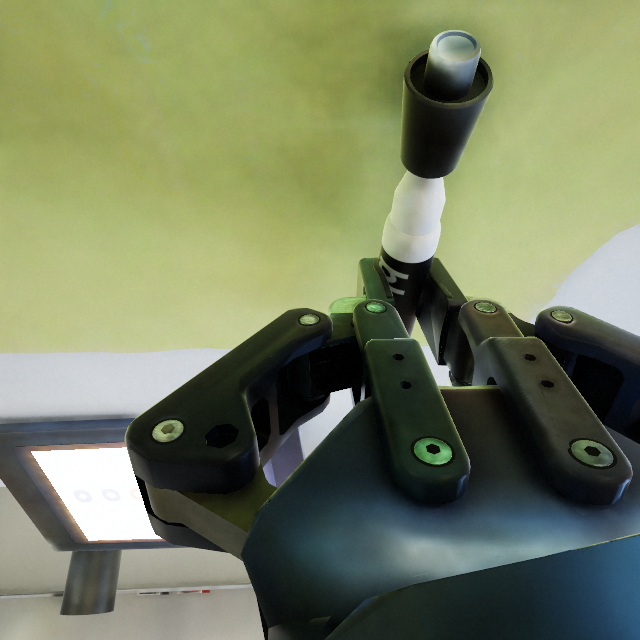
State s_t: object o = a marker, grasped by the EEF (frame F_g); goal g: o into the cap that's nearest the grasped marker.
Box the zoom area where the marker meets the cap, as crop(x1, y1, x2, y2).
crop(290, 100, 520, 330)
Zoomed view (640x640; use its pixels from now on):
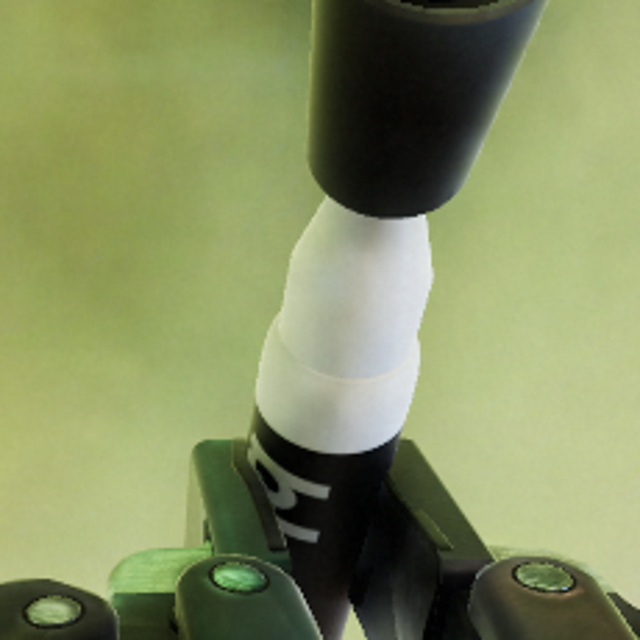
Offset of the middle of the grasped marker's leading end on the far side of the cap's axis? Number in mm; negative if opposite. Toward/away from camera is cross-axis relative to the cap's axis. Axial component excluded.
0
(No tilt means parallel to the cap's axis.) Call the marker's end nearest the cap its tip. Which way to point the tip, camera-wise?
Toward the camera.
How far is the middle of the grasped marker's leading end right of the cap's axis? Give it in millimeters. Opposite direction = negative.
0
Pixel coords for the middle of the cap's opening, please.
[387, 155]
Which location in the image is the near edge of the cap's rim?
[373, 215]
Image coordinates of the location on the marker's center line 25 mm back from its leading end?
[336, 374]
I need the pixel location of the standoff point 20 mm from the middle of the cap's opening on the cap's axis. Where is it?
[354, 292]
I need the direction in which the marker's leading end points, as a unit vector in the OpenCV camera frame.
[0.01, -0.58, -0.82]
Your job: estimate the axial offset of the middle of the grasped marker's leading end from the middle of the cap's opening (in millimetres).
4
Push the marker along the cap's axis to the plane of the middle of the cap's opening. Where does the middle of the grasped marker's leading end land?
[387, 156]
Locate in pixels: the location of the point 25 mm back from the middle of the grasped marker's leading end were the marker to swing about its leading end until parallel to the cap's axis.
[341, 343]
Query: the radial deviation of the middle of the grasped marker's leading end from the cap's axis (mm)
0
